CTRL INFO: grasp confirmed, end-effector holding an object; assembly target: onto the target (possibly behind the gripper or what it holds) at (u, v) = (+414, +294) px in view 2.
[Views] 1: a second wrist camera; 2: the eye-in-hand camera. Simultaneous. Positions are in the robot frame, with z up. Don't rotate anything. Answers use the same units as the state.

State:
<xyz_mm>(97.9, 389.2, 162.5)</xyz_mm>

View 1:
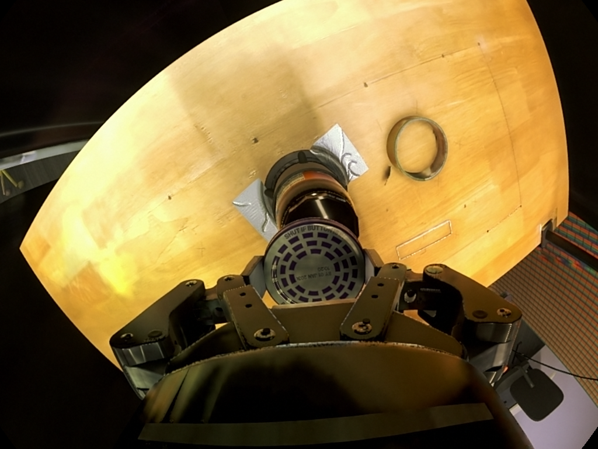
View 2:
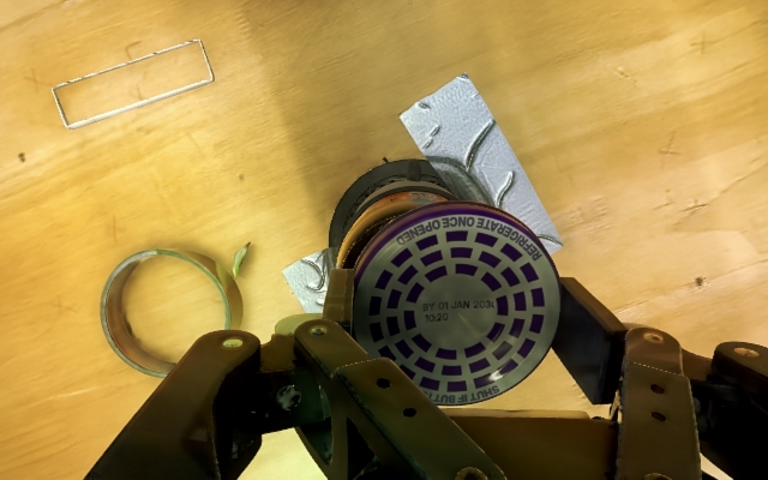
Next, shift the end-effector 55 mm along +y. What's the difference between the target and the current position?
(0.0, 55.0, 0.0)
